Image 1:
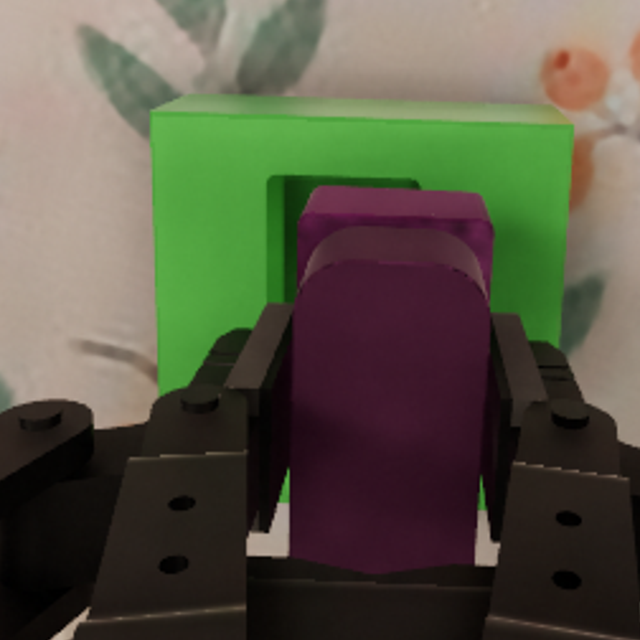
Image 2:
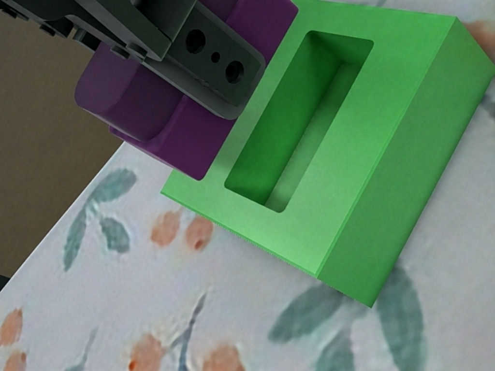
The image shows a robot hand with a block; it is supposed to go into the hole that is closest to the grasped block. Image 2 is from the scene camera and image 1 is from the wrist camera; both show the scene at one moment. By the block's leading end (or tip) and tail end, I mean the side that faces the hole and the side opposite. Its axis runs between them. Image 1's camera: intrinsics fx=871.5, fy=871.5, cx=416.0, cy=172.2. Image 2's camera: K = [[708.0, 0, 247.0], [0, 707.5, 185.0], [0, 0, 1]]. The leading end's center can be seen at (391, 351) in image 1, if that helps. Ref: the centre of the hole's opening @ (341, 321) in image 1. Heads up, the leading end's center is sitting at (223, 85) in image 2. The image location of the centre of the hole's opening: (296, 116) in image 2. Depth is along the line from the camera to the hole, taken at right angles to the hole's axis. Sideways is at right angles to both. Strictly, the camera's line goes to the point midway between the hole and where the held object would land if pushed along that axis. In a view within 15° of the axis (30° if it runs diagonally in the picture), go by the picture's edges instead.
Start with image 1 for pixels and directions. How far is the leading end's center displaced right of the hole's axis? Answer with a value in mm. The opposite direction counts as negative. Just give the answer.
10.9
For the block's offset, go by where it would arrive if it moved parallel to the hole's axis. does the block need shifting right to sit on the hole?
no
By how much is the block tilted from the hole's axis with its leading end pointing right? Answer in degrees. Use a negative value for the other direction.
-1
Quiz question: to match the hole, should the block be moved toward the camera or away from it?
Away from it
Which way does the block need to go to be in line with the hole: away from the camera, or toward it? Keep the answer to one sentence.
It needs to go away from the camera.
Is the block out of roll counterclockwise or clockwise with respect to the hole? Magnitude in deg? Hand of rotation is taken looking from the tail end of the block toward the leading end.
clockwise, 1 degree
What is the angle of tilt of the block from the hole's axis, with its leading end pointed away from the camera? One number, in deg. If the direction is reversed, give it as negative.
0
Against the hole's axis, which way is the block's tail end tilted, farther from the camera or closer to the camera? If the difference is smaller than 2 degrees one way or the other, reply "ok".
ok
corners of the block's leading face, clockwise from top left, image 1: (311, 184), (485, 192), (465, 505), (304, 499)
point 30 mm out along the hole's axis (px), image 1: (325, 382)
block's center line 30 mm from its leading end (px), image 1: (387, 431)
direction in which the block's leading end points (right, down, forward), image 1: [-0.01, -0.21, 0.98]
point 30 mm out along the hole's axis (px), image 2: (239, 71)
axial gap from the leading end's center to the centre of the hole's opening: 24.2 mm
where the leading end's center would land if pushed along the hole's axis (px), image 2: (268, 119)
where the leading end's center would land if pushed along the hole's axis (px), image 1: (395, 305)
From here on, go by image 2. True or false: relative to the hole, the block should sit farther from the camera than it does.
False
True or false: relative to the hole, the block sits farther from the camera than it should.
True
